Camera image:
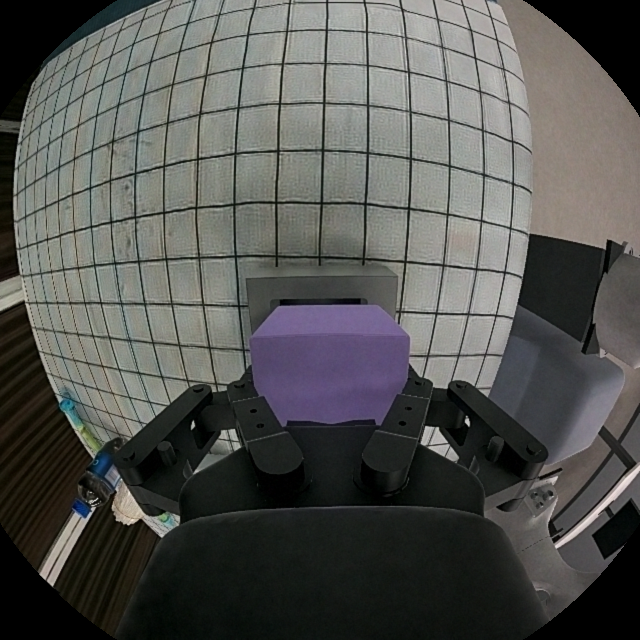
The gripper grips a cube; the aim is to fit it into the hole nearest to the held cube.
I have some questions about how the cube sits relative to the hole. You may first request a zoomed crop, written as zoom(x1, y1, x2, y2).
zoom(240, 240, 500, 500)
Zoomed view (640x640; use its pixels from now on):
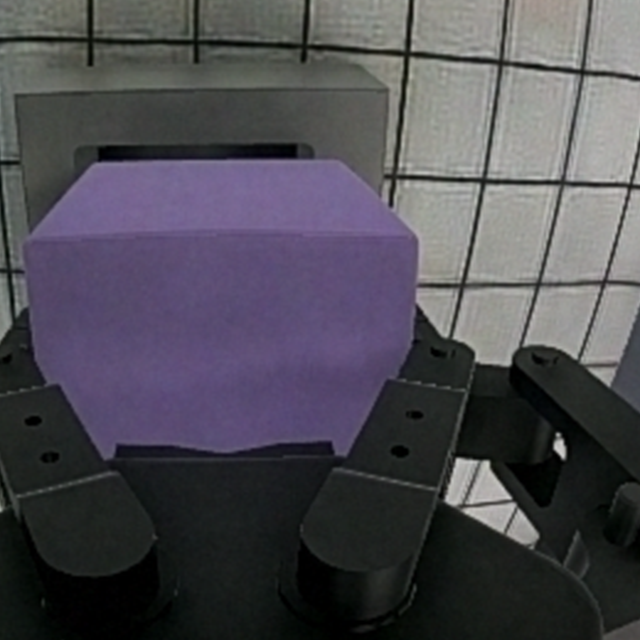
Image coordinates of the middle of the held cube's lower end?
(219, 278)
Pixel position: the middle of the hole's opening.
(195, 253)
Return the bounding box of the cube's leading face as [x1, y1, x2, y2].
[89, 157, 346, 382]
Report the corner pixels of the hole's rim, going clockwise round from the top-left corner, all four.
(72, 146), (315, 143), (303, 344), (92, 345)
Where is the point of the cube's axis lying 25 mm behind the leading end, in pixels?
(220, 314)
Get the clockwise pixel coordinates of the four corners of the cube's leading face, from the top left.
(89, 161), (346, 157), (334, 379), (106, 382)
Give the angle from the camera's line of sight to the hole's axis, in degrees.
26
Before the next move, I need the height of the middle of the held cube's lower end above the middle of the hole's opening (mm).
18
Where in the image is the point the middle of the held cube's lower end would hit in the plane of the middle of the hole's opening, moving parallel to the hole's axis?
(219, 250)
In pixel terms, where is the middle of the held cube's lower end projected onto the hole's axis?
(194, 280)
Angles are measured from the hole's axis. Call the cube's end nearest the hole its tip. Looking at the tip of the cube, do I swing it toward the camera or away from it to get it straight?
Toward
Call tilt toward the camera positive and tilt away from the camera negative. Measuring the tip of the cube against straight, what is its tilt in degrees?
-7°
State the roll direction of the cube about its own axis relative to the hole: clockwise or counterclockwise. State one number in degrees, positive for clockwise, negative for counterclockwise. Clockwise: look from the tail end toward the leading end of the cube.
0
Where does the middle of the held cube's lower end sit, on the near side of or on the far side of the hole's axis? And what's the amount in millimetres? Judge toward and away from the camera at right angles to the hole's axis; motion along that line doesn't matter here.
1 mm to the near side
